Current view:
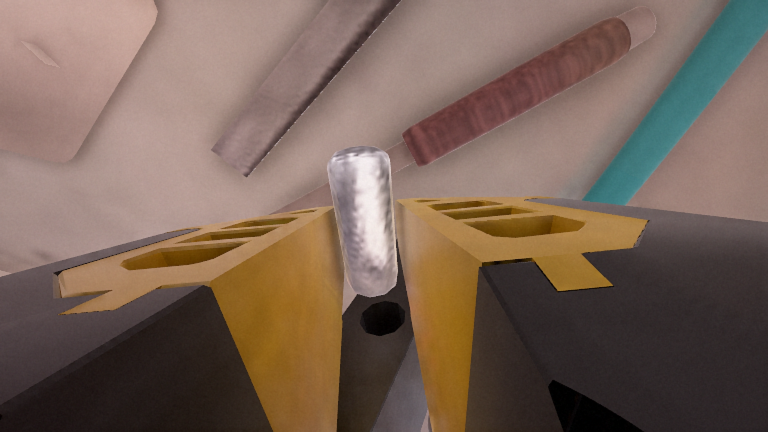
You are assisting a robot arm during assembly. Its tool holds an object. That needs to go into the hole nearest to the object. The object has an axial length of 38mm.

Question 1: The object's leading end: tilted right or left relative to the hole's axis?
left
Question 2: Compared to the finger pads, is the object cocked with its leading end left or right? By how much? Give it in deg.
0°
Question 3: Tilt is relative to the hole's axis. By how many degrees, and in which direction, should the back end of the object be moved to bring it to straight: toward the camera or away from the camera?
4°, away from the camera
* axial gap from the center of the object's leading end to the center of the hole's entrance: 1.80 cm
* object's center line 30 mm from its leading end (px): (361,184)
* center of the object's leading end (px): (373,283)
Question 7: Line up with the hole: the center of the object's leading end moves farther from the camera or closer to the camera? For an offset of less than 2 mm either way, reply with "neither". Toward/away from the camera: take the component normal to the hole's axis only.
farther
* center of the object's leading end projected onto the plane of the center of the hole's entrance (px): (384,329)
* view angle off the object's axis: 48°
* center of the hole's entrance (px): (382,317)
